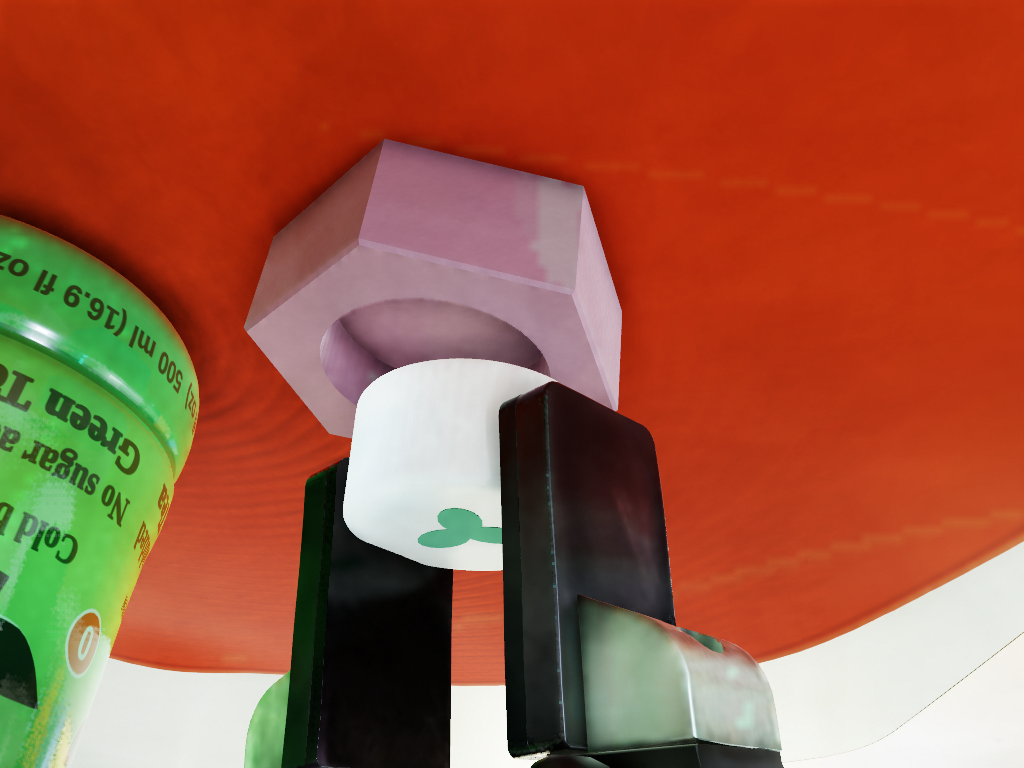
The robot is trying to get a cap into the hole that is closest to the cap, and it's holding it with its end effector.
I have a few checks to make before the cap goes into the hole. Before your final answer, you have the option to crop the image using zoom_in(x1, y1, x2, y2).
zoom_in(100, 40, 720, 660)
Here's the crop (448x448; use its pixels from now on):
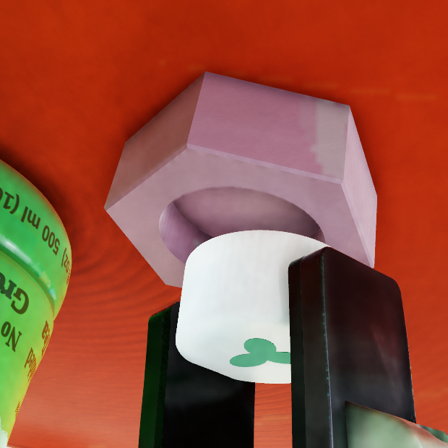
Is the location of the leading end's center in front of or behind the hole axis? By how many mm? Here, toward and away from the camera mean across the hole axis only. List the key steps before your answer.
Leading end at (270, 271), hole at (242, 240)
Gap along the axis ≈ 8.0 mm
Pushed straight in, it lands at (275, 236)
Its miss has a component of 9.8 px toward the viewer
Scale that way ≈ 3.01 px/mm
Offset = 9.8 / 3.01 = 3.3 mm
So: in front, 3.3 mm
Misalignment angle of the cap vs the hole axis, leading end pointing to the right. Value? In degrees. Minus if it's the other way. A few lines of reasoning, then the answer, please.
Leading end at (270, 271)
10 mm back along its center line: (266, 322)
If it were straight, that would be at (263, 320)
The difference has a component of 3.5 px to the right
At about 5.75 px/mm, that's 3.5 / 5.75 = 0.6 mm
Its tail end leans asin(0.6 / 10) = 3° that way, so its leading end points to the left
So: -3
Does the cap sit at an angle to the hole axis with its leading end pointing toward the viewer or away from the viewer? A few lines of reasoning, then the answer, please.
Leading end at (270, 271)
10 mm back along its center line: (266, 322)
If it were straight, that would be at (263, 320)
The difference has a component of 1.9 px away from the viewer
At about 2.74 px/mm, that's 1.9 / 2.74 = 0.7 mm
Its tail end leans asin(0.7 / 10) = 4° that way, so its leading end points toward the viewer
So: toward
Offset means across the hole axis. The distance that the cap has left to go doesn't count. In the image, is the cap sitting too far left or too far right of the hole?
Right
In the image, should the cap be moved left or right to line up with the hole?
Left
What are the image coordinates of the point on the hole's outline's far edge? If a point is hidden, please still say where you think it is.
(236, 283)
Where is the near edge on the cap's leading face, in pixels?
(279, 228)
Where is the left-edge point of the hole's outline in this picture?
(158, 227)
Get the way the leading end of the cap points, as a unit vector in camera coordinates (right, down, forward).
[0.05, -0.86, 0.50]
